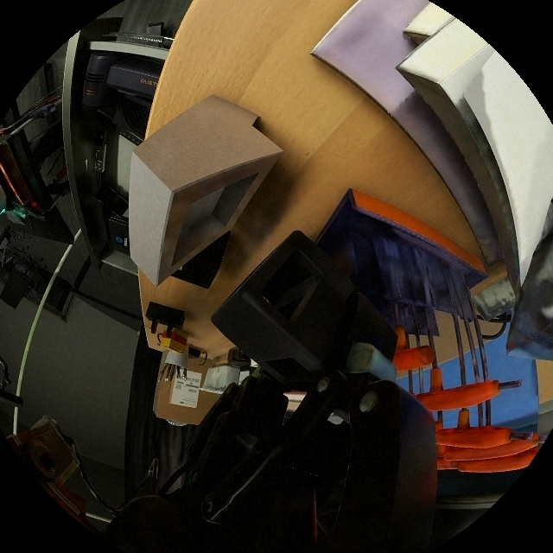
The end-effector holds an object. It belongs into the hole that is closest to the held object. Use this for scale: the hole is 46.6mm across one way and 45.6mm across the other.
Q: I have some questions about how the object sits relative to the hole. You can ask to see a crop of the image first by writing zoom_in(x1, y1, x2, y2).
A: zoom_in(70, 110, 360, 400)
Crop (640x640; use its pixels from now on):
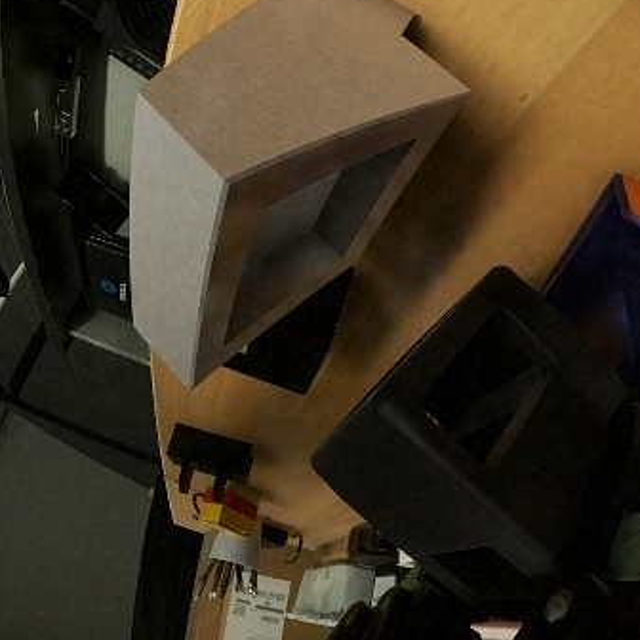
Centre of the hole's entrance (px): (313, 241)
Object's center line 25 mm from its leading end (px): (481, 446)
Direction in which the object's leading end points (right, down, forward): [-0.71, -0.69, -0.11]
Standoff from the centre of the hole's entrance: 32 mm
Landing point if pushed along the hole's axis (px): (289, 260)
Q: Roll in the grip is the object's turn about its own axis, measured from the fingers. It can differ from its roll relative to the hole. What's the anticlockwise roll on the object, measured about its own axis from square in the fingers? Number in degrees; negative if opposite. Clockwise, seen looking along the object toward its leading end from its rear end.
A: 1
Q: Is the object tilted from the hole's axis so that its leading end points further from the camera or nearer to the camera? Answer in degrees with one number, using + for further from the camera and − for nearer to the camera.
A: -1
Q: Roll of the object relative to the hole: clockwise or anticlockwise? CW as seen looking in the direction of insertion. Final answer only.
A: Anticlockwise
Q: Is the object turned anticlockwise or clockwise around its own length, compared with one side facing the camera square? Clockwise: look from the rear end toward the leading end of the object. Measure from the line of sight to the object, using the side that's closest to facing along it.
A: Clockwise
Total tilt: 1°
